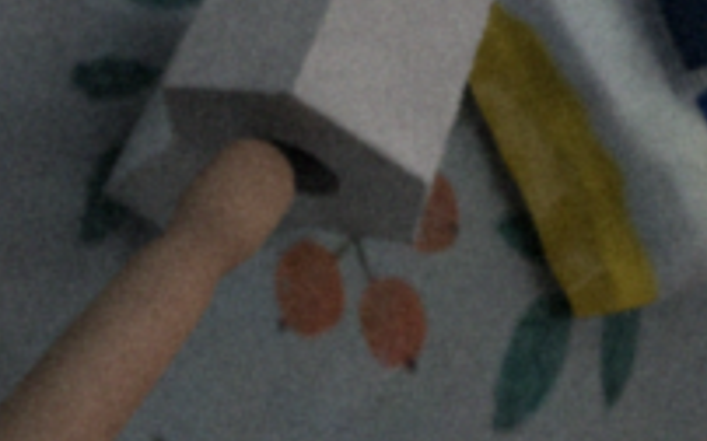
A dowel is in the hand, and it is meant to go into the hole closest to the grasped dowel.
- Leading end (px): (276, 150)
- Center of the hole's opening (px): (289, 167)
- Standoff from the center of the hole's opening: 4 mm
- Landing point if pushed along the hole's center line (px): (284, 130)
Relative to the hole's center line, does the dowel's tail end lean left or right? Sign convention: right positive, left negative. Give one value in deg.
-14
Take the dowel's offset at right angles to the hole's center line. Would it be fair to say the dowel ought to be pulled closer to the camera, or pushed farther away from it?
pushed
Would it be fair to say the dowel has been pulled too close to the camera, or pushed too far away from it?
pulled
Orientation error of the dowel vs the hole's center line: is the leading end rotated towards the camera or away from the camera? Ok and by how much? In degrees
2 degrees towards
